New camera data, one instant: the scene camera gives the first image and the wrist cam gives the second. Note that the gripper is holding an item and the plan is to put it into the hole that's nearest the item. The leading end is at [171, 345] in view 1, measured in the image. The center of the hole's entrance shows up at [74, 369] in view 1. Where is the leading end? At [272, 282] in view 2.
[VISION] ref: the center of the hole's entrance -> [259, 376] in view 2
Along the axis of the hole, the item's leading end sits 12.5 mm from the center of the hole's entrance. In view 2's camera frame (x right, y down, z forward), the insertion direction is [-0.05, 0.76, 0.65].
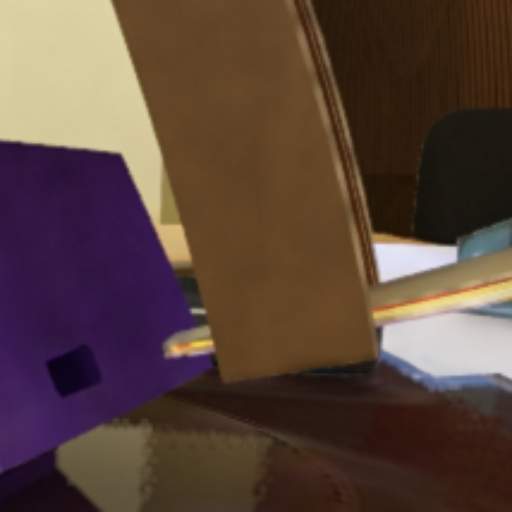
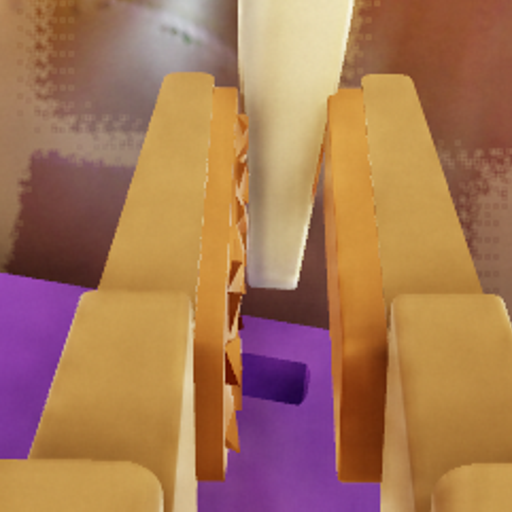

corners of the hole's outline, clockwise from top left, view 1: [42, 356], [88, 342], [104, 381], [59, 399]
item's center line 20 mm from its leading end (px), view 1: [359, 307]
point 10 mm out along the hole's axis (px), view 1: [147, 339]
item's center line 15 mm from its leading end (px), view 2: [283, 149]
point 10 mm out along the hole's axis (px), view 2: [264, 313]
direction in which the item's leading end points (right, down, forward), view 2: [-0.06, 0.87, 0.48]
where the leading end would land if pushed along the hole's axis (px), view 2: [265, 363]
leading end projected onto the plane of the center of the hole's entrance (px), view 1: [78, 383]
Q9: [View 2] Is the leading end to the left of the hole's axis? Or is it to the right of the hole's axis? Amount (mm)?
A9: right, 0.5 mm
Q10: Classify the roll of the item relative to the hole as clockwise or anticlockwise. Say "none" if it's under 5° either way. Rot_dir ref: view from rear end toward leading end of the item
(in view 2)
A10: anticlockwise
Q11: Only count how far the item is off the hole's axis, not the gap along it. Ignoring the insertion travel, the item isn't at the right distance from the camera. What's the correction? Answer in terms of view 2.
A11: Bring it closer to the camera.
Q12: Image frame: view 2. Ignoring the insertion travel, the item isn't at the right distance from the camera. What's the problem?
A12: It's too far from the camera.
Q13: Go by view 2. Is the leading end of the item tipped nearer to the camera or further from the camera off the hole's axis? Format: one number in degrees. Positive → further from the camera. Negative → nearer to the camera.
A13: -12
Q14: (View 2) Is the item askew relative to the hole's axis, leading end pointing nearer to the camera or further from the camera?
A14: nearer
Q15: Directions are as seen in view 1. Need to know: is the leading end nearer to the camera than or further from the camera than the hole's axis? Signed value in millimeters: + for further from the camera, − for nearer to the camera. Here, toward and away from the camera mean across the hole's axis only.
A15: -0.3
